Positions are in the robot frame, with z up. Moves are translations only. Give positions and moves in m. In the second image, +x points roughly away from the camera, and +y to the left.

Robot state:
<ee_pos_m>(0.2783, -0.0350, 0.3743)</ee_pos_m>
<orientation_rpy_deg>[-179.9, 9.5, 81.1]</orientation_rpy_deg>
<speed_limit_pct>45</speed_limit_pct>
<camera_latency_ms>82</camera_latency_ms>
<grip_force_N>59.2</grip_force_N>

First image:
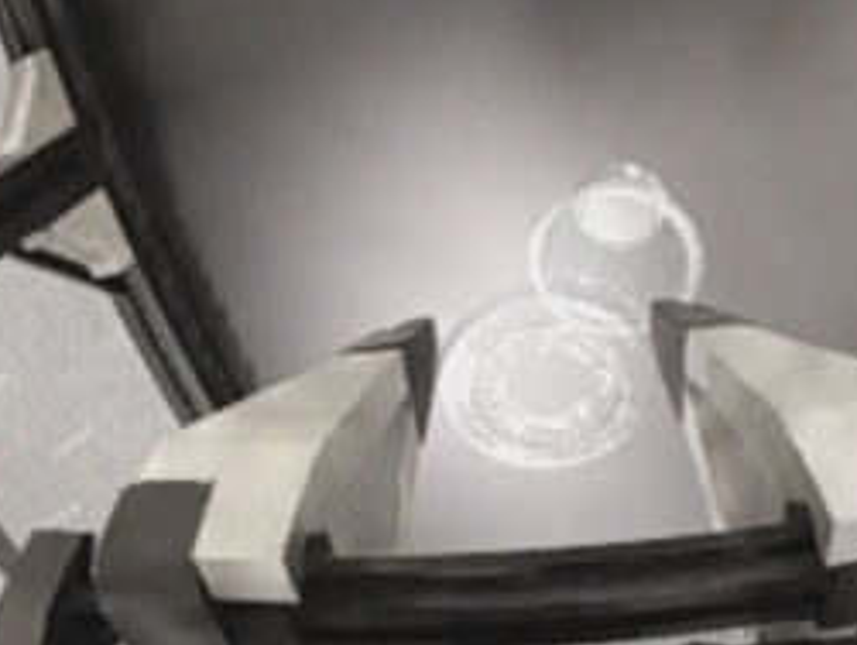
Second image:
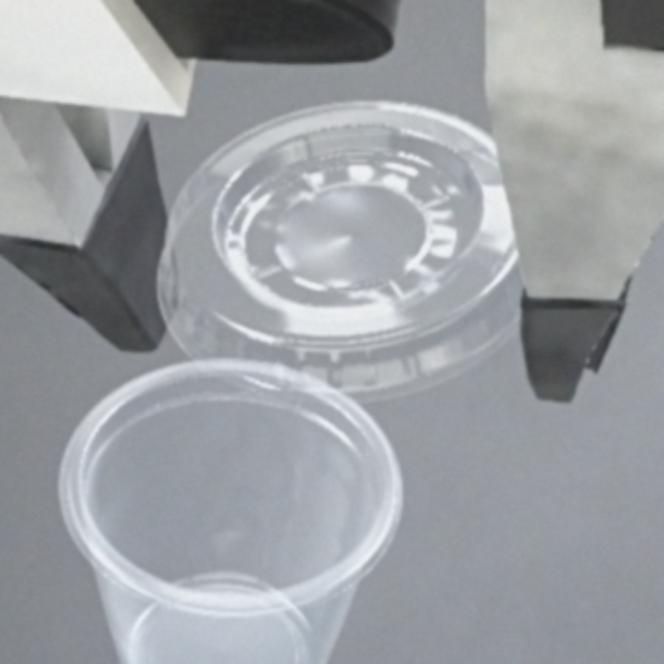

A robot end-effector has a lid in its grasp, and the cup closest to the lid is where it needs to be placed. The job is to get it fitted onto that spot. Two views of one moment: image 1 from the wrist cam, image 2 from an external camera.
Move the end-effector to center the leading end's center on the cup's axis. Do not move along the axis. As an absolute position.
(0.2764, -0.0219, 0.3743)
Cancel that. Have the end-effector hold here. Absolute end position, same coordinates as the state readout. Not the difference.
(0.2783, -0.0350, 0.3743)
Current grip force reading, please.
59.2 N
